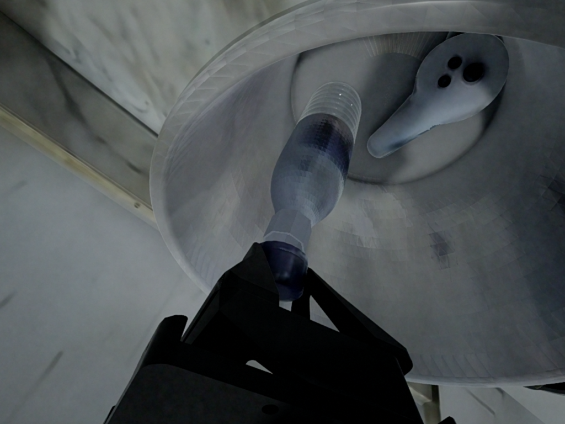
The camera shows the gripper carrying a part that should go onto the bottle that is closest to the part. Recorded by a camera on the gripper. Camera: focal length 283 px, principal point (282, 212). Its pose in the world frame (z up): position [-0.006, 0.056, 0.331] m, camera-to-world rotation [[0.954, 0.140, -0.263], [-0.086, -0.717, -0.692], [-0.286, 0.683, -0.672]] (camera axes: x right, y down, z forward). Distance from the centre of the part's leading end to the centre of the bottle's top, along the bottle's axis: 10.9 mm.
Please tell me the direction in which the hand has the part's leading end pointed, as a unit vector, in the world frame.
[-0.06, 0.09, -0.99]
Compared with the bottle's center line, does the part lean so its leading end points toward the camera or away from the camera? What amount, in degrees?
4° toward
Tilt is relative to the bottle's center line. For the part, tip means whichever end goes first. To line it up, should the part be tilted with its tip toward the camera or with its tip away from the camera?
Tilt it 4° with its tip away from the camera.
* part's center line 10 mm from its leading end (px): (277, 268)
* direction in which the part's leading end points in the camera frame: [0.22, -0.75, 0.62]
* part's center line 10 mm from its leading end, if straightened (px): (276, 267)
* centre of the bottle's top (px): (283, 245)
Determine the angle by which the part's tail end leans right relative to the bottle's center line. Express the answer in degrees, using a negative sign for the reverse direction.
5
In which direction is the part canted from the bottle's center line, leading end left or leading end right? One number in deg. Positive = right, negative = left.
-5
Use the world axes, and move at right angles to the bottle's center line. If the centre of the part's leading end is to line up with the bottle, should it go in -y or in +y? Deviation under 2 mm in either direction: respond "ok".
-y
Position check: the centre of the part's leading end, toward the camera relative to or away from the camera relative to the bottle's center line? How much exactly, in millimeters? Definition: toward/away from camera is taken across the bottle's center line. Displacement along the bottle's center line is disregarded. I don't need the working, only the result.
6 mm toward
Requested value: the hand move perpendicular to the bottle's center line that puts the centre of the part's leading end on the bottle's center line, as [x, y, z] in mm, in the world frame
[-2.1, -5.1, 0.0]
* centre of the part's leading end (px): (281, 254)
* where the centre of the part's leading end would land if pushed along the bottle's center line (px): (286, 241)
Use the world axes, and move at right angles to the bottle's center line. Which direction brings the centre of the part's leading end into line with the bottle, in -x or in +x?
-x
